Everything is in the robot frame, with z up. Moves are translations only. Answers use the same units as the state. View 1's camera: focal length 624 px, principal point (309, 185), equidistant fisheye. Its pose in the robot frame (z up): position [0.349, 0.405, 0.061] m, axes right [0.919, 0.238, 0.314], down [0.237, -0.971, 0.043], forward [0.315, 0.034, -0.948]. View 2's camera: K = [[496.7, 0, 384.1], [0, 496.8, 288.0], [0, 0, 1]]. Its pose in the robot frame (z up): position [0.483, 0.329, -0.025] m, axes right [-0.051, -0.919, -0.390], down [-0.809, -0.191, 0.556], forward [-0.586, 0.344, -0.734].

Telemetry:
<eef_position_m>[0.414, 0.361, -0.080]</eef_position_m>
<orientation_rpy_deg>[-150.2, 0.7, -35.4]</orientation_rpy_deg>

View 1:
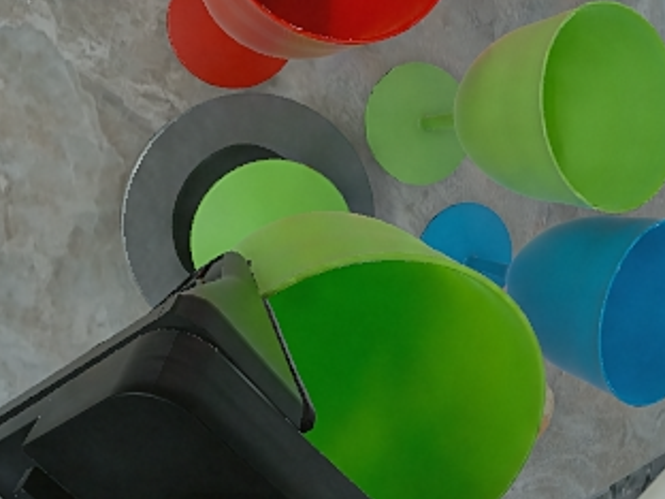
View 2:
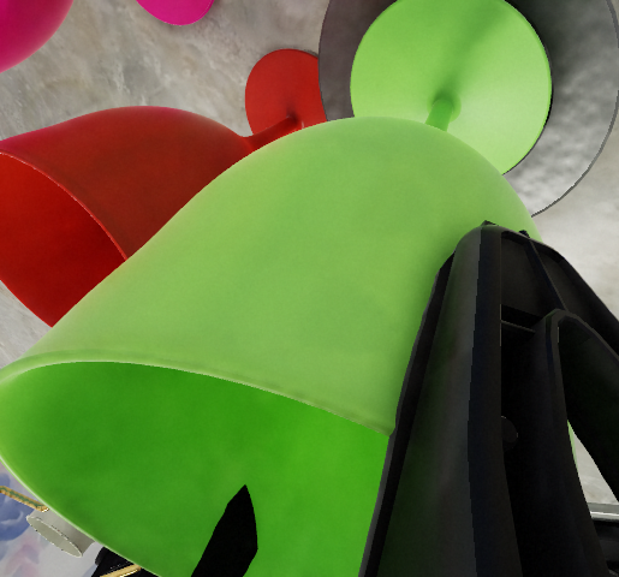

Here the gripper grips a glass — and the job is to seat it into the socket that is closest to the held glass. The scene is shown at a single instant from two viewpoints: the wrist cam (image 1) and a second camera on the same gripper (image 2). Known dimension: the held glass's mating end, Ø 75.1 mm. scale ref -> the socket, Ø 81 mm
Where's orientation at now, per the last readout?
[-150.2, 0.7, -35.4]
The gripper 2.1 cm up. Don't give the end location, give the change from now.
[0.000, 0.000, 0.021]
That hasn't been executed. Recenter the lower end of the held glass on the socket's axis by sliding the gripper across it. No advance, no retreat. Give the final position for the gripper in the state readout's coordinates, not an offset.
[0.409, 0.365, -0.080]
